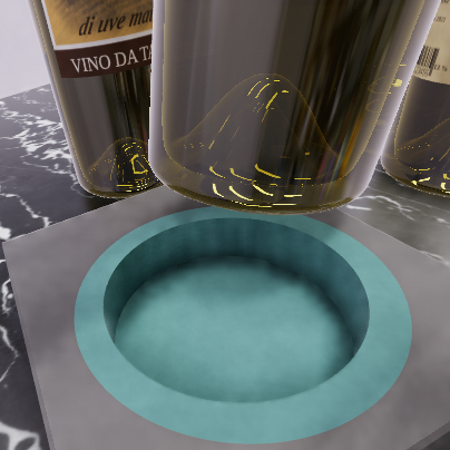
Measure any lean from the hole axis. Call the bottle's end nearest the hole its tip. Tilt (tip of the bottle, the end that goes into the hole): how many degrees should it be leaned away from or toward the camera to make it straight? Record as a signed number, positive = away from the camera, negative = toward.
7°

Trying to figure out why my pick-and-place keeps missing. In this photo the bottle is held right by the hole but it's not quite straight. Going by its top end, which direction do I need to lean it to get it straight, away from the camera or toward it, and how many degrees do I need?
Toward the camera, 7°

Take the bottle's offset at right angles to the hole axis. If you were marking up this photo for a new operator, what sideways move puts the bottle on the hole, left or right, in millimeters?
Left, 7.1 mm

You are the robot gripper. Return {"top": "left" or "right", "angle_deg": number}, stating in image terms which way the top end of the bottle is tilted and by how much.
{"top": "right", "angle_deg": 8}

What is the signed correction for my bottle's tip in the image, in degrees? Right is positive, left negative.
8°

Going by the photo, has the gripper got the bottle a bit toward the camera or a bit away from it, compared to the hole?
A bit away from the camera, 46.2 mm.

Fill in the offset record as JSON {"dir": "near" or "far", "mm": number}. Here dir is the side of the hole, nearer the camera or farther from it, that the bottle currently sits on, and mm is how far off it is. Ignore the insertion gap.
{"dir": "far", "mm": 46.2}
